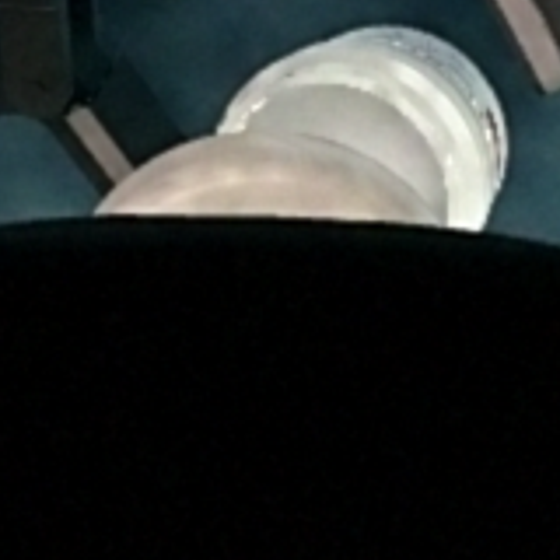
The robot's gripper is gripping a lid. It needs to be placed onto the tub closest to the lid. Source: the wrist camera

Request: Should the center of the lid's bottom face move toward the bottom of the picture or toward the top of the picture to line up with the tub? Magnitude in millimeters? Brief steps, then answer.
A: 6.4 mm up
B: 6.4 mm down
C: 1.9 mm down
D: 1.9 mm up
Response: Leading end at (263, 326), tub at (328, 203)
Gap along the axis ≈ 39.7 mm
Pushed straight on, it lands at (339, 241)
Its miss has a component of 37.2 px toward the bottom of the picture
Scale that way ≈ 5.79 px/mm
Offset = 37.2 / 5.79 = 6.4 mm
Final answer: A

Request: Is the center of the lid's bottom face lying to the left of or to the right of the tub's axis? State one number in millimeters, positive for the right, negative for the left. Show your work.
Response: Leading end at (263, 326), tub at (328, 203)
Gap along the axis ≈ 39.7 mm
Pushed straight on, it lands at (339, 241)
Its miss has a component of 12.7 px to the right
Scale that way ≈ 5.85 px/mm
Offset = 12.7 / 5.85 = 2.2 mm
Final answer: 2.2

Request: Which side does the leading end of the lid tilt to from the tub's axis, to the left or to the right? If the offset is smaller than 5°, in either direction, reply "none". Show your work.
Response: Leading end at (263, 326)
10 mm back along its center line: (263, 359)
If it were straight, that would be at (238, 354)
The difference has a component of 24.0 px to the right
At about 7.49 px/mm, that's 24.0 / 7.49 = 3.2 mm
Its back end leans asin(3.2 / 10) = 19° that way, so its leading end points to the left
Final answer: Left

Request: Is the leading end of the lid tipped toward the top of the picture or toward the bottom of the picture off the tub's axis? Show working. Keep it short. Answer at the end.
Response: Leading end at (263, 326)
10 mm back along its center line: (263, 359)
If it were straight, that would be at (238, 354)
The difference has a component of 4.0 px toward the bottom of the picture
At about 7.18 px/mm, that's 4.0 / 7.18 = 0.6 mm
Its back end leans asin(0.6 / 10) = 3° that way, so its leading end points toward the top of the picture
Final answer: Up
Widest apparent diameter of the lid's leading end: 405 px
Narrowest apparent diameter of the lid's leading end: 366 px
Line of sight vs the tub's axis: 22°
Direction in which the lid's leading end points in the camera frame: [0.02, -0.32, 0.95]
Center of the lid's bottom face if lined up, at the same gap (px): (248, 280)
